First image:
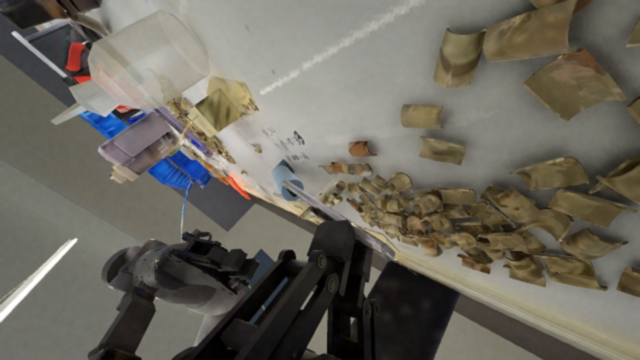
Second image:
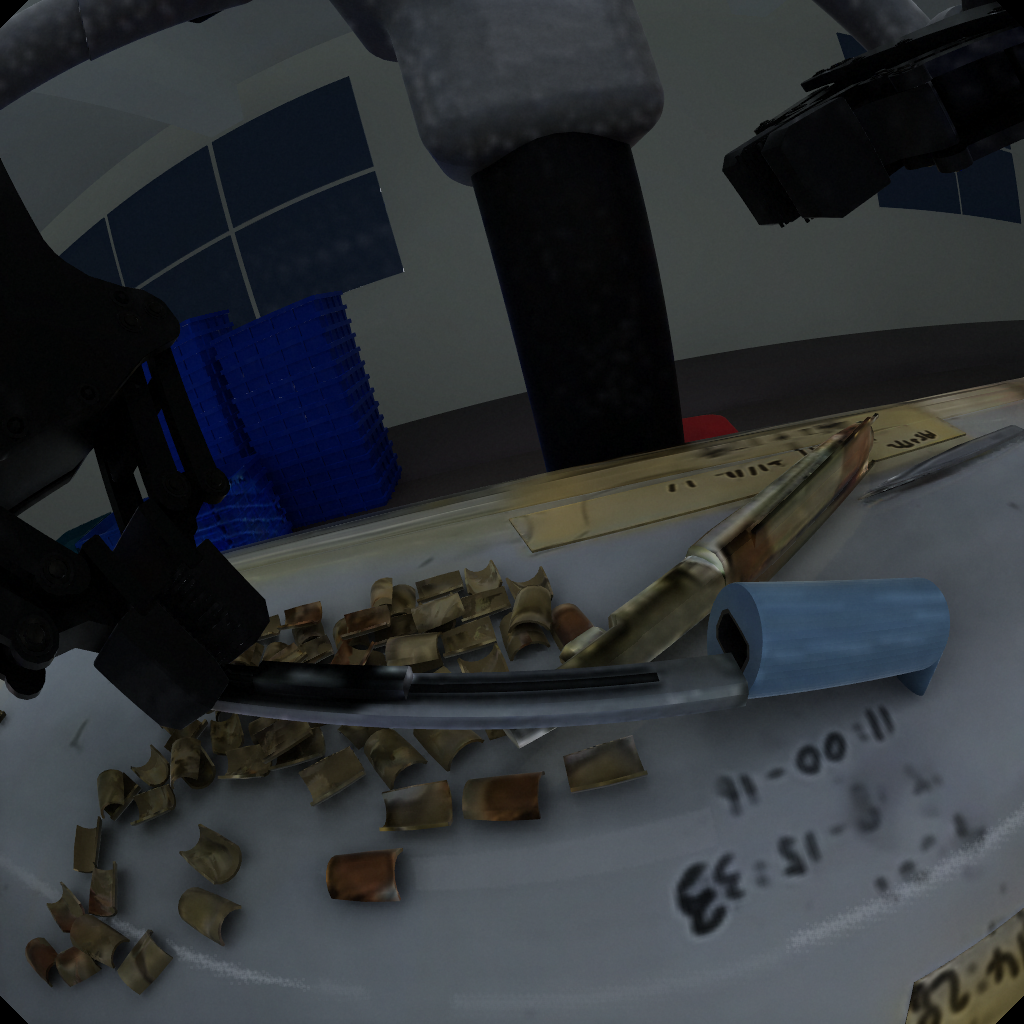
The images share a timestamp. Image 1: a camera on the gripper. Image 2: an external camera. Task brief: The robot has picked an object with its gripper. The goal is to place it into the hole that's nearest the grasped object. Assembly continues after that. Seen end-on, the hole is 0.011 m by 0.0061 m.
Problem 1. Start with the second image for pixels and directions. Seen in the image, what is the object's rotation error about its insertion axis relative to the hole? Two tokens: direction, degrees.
anticlockwise 8

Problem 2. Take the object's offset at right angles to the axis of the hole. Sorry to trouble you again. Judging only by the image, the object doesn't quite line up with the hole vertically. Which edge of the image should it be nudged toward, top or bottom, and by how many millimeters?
Top, 6.3 mm

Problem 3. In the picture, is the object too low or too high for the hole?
It's too low in the picture.

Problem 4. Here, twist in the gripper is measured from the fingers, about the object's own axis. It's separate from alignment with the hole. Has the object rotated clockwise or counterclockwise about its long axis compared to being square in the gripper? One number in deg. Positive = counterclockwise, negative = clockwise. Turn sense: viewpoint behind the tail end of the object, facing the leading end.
6

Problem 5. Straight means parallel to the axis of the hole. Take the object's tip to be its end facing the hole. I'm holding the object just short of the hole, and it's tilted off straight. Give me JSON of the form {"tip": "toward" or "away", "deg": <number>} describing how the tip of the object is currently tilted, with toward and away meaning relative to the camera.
{"tip": "toward", "deg": 8}

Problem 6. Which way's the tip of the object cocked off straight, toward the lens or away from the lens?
Toward

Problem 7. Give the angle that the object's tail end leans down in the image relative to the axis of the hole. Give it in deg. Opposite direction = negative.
4

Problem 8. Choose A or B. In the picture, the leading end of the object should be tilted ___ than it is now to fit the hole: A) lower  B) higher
A

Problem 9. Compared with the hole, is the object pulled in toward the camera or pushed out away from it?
Pulled in

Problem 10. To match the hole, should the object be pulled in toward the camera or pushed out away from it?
Pushed out
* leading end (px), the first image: [287, 184]
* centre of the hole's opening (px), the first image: [292, 190]
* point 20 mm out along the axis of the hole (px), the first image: [299, 199]
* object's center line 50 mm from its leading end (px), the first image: [317, 204]
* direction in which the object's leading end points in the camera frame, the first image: [-0.51, -0.24, 0.83]
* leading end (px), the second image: [736, 679]
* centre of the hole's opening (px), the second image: [731, 641]
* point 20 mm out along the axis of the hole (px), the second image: [621, 645]
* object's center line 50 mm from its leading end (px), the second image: [414, 700]
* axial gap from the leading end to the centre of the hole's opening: 2.7 mm
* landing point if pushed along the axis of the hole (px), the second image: [751, 677]
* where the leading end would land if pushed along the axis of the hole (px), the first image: [286, 183]
